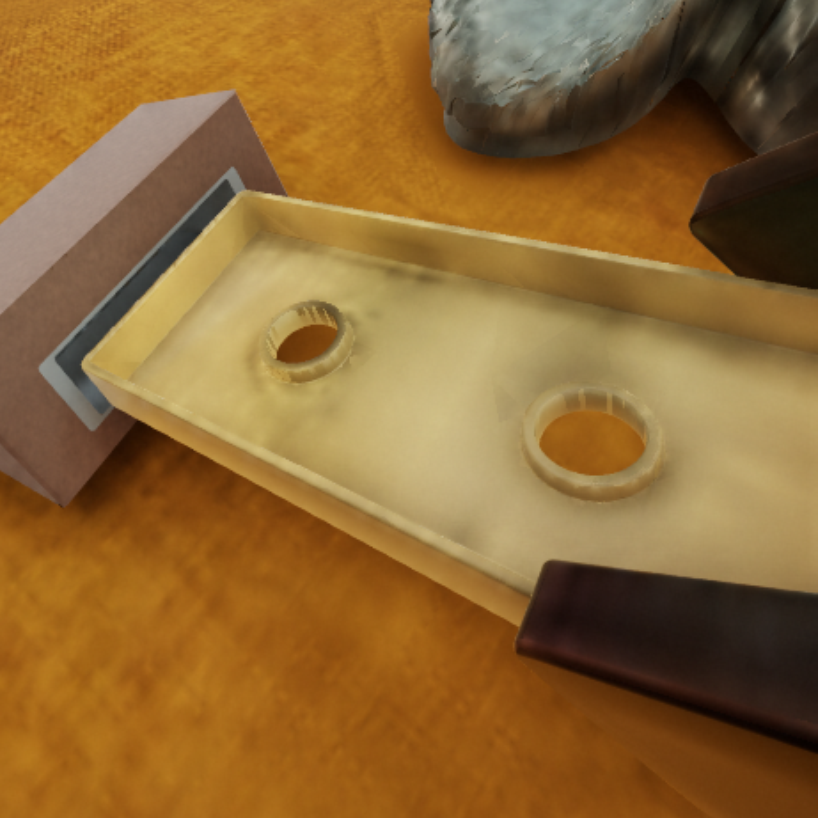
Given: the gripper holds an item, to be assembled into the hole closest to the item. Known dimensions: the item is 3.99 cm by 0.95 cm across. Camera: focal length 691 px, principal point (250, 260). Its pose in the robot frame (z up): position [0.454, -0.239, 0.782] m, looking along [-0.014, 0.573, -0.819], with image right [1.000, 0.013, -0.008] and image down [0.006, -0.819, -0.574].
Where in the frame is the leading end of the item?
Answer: (178, 290)

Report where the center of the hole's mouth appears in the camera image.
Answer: (168, 288)

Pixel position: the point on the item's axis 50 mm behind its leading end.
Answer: (473, 388)

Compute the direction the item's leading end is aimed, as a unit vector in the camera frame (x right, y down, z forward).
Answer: [-0.73, -0.19, 0.66]

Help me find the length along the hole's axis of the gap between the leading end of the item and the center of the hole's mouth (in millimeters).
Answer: 3.1 mm

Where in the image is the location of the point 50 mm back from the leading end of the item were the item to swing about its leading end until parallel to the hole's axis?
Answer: (473, 331)

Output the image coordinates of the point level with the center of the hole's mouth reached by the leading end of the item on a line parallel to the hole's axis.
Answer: (166, 288)

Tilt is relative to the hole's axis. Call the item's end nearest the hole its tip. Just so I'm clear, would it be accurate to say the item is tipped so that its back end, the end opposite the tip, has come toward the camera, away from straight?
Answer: No

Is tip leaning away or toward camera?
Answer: toward

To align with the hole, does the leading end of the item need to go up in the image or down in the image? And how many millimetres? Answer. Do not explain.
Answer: 0.0 mm

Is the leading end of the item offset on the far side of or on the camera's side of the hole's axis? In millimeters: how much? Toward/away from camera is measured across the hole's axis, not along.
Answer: camera's side, 0.5 mm

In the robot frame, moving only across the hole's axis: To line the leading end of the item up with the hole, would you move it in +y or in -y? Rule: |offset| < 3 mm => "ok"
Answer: ok

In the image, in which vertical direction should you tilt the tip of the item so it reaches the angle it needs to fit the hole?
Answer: Down

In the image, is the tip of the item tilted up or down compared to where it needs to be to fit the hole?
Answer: up

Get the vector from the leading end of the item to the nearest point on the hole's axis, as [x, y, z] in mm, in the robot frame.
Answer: [0.3, 0.1, -0.3]

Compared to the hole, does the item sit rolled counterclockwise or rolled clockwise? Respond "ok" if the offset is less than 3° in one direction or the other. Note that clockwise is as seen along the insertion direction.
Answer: ok

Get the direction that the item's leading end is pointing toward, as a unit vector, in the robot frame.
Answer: [-0.74, 0.53, -0.43]
